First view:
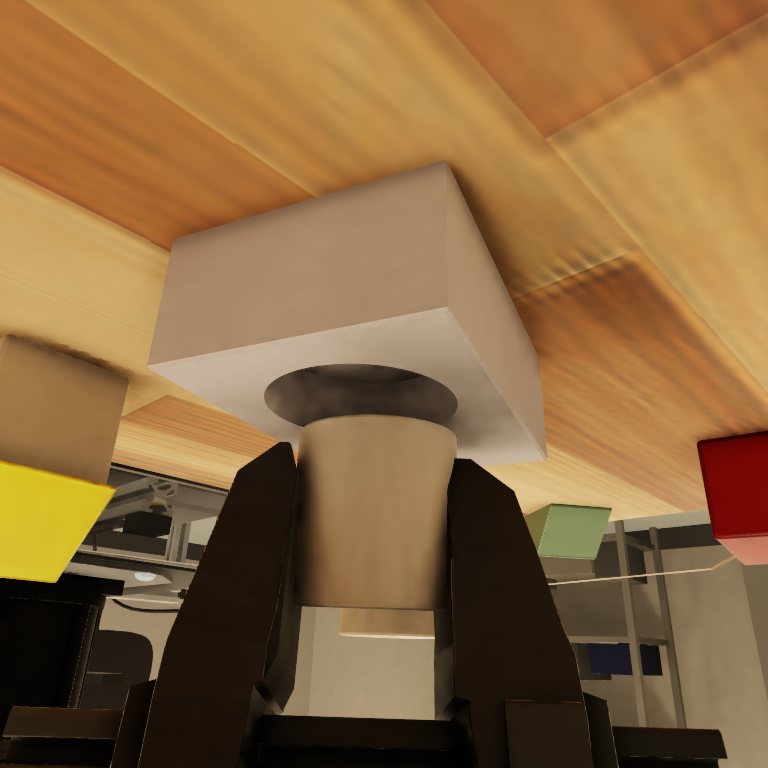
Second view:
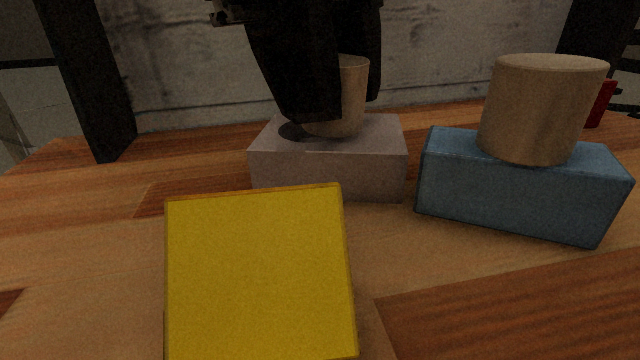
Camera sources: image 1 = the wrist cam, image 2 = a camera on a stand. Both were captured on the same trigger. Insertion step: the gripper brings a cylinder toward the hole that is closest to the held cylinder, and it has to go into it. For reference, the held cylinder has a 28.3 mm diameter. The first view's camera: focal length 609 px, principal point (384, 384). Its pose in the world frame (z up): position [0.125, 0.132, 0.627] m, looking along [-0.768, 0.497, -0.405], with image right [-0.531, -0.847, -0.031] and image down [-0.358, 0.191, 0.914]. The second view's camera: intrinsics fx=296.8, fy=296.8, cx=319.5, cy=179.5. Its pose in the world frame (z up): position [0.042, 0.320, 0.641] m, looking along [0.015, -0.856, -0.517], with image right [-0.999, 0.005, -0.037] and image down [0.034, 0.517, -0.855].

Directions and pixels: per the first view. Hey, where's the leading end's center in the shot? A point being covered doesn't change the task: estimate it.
(378, 436)
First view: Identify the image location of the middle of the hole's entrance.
(361, 405)
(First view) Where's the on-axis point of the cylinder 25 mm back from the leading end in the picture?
(372, 580)
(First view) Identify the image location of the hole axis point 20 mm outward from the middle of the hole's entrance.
(355, 524)
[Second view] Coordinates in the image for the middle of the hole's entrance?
(312, 128)
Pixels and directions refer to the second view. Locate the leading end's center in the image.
(332, 125)
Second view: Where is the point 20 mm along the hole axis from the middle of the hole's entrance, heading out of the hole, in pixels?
(309, 85)
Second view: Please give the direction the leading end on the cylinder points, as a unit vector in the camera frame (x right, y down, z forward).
[-0.02, 0.84, 0.55]
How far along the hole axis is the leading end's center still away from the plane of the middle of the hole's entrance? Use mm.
2 mm
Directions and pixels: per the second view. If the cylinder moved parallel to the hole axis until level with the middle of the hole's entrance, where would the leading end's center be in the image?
(332, 129)
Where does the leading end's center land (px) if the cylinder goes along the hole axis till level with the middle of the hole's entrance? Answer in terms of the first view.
(378, 424)
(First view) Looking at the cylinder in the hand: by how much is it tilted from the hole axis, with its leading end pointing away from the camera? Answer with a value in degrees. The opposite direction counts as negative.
-4
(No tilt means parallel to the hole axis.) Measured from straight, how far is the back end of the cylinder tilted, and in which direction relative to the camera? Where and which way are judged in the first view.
4°, away from the camera
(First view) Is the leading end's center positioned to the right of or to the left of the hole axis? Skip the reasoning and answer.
Right
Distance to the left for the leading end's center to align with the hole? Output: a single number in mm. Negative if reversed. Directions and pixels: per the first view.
3
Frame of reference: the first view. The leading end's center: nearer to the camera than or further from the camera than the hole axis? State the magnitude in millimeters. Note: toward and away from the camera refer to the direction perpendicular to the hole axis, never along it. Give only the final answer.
Further, 9 mm
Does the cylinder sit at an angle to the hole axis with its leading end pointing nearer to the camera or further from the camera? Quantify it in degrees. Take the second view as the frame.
Further, 2°
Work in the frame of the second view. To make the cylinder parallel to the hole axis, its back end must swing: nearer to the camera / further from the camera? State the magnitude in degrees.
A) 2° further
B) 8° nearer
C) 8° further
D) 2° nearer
A
